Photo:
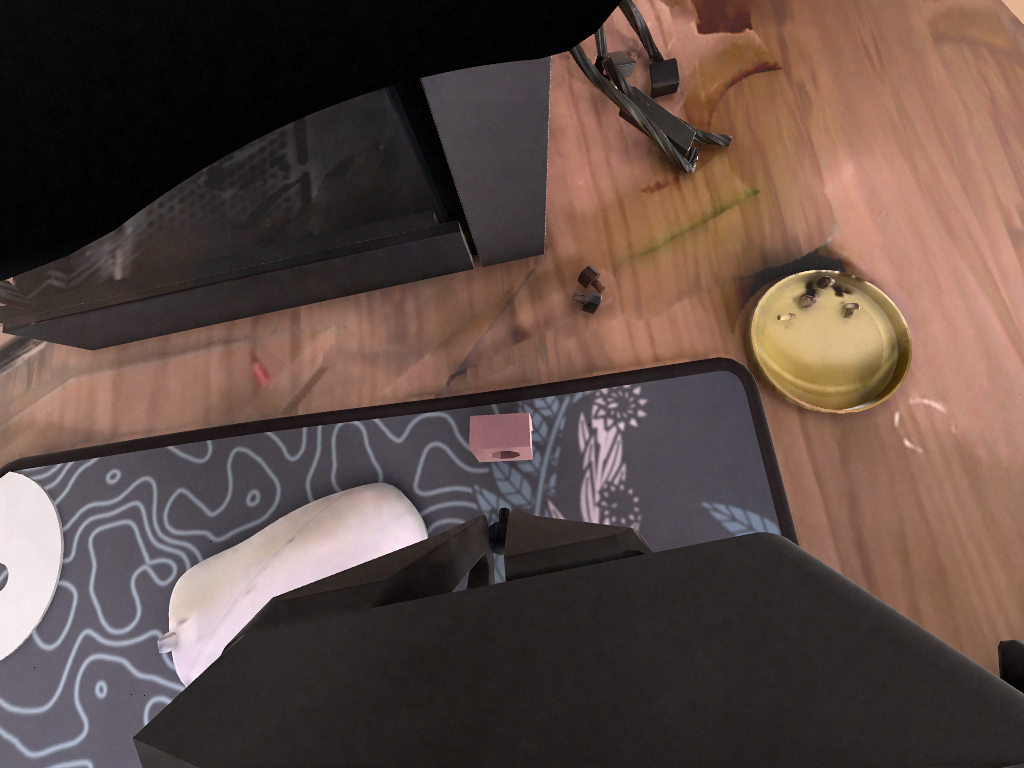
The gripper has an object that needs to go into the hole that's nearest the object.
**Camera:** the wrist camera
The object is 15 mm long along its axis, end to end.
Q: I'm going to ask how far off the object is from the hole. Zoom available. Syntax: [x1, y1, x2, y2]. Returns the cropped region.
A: [420, 430, 600, 610]
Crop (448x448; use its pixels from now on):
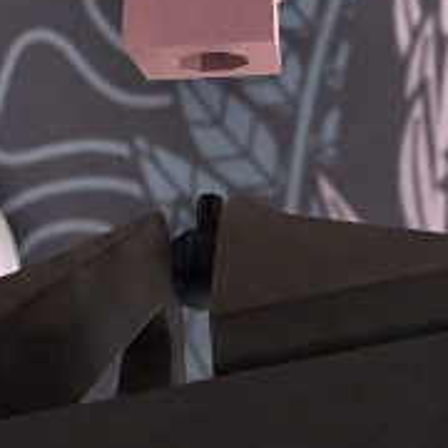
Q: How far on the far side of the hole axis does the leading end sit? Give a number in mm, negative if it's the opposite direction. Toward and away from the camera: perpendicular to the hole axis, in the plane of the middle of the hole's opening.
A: 7.8
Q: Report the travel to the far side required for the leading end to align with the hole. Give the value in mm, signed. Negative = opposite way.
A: -7.8
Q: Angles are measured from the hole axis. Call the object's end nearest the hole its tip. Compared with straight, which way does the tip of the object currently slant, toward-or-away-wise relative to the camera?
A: Away from the camera
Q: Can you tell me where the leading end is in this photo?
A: (210, 199)
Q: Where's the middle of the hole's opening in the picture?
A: (211, 62)
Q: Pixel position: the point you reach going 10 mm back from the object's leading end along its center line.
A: (207, 267)
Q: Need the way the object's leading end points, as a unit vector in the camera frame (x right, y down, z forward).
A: [0.03, -0.63, 0.78]
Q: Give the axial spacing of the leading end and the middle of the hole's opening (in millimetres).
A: 18.5 mm
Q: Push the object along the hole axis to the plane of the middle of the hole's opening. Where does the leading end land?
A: (208, 75)
